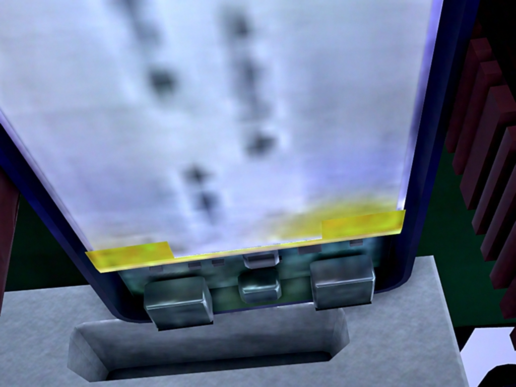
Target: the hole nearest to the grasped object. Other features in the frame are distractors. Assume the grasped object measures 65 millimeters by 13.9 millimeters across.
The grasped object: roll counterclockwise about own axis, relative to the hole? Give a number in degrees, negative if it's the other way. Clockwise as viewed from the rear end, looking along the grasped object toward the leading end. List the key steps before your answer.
Across its leading end, its midline runs from (135, 310) to (389, 277)
Matched to the hole, that would run from (135, 308) to (390, 279)
So it's rolled about 1° counterclockwise
Answer: +1
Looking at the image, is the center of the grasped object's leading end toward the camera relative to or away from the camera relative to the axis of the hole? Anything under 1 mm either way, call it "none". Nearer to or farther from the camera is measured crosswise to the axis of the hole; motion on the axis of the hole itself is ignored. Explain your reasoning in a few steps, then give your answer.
Leading end at (261, 294), hole at (208, 340)
Gap along the axis ≈ 9.7 mm
Pushed straight in, it lands at (262, 311)
Its miss has a component of 19.7 px away from the camera
Scale that way ≈ 3.96 px/mm
Offset = 19.7 / 3.96 = 5.0 mm
Answer: Away
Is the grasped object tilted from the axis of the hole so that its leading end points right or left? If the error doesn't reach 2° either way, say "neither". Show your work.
Leading end at (261, 294)
50 mm back along its center line: (233, 162)
If it were straight, that would be at (253, 161)
The difference has a component of 20.0 px left
At about 6.22 px/mm, that's 20.0 / 6.22 = 3.2 mm
Its rear end leans asin(3.2 / 50) = 4° that way, so its leading end points right
Answer: Right
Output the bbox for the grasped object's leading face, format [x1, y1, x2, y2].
[135, 255, 395, 334]
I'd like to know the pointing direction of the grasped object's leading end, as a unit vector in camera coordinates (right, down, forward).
[0.10, 0.56, 0.82]
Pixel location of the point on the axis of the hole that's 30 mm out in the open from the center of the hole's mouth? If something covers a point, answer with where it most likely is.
(193, 284)
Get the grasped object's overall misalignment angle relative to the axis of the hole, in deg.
4°
